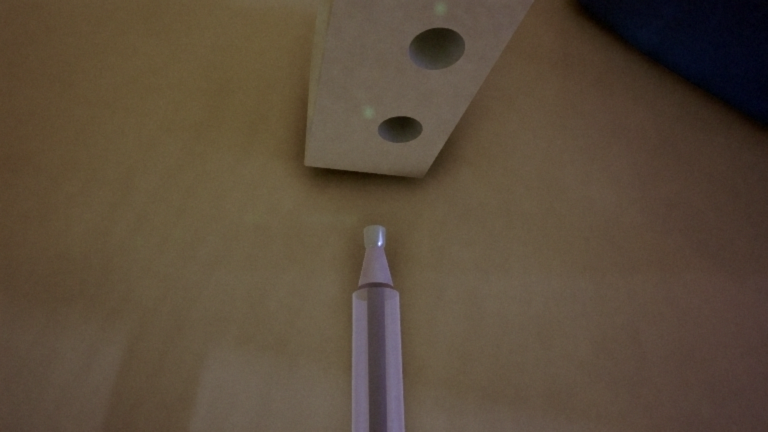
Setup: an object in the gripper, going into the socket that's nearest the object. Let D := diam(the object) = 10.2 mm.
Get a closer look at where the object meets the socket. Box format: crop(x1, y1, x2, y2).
crop(160, 10, 550, 400)
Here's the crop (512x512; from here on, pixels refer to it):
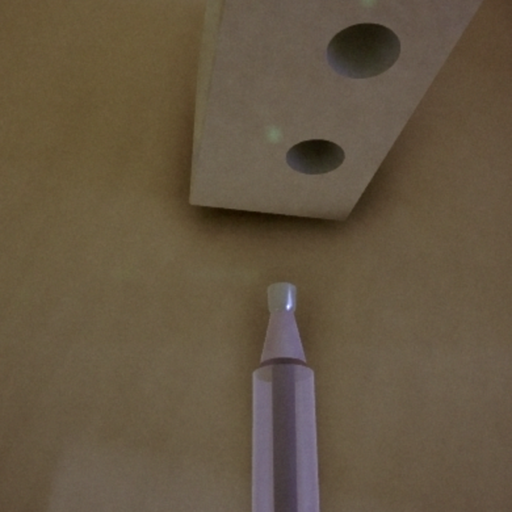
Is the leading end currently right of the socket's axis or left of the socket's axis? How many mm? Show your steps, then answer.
Leading end at (281, 288), socket at (315, 157)
Gap along the axis ≈ 30.3 mm
Pushed straight in, it lands at (280, 151)
Its miss has a component of 34.7 px left
Scale that way ≈ 4.89 px/mm
Offset = 34.7 / 4.89 = 7.1 mm
Final answer: left, 7.1 mm
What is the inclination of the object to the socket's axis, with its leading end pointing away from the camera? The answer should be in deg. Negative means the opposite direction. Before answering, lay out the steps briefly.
Leading end at (281, 288)
30 mm back along its center line: (284, 458)
If it were straight, that would be at (283, 460)
The difference has a component of 1.3 px towards the camera
At about 0.96 px/mm, that's 1.3 / 0.96 = 1.4 mm
Its rear end leans asin(1.4 / 30) = 3° that way, so its leading end points away from the camera
Final answer: 3
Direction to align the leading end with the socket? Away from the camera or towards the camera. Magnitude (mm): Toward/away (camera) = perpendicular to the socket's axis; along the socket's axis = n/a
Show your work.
Leading end at (281, 288), socket at (315, 157)
Gap along the axis ≈ 30.3 mm
Pushed straight in, it lands at (280, 151)
Its miss has a component of 7.0 px towards the camera
Scale that way ≈ 2.93 px/mm
Offset = 7.0 / 2.93 = 2.4 mm
Final answer: away, 2.4 mm
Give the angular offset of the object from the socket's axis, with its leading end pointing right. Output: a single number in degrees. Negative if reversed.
-1
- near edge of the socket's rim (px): (315, 139)
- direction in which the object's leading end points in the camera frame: [-0.03, -0.88, 0.47]
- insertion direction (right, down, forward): [-0.02, -0.90, 0.43]
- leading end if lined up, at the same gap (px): (320, 293)
